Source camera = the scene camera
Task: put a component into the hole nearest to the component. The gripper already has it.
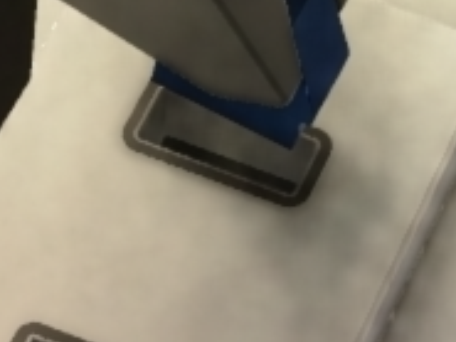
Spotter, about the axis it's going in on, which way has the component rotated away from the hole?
Clockwise
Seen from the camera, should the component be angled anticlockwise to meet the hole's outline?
Yes
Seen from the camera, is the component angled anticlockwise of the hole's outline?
No
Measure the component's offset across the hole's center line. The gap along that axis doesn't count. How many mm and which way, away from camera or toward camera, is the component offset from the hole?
3 mm away from the camera.
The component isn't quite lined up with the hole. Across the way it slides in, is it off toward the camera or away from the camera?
away
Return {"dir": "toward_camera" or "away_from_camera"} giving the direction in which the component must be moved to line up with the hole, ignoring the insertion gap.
{"dir": "toward_camera"}
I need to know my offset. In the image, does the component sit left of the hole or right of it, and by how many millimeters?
Right of it, 1 mm
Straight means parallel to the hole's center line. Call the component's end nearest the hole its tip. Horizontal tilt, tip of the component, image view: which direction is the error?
Left
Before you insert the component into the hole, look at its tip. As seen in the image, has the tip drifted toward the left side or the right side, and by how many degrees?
The left side, 9 degrees
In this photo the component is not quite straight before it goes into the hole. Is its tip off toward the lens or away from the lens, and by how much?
Away from the lens, 3°
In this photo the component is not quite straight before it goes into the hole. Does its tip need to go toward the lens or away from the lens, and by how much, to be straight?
Toward the lens, 3°
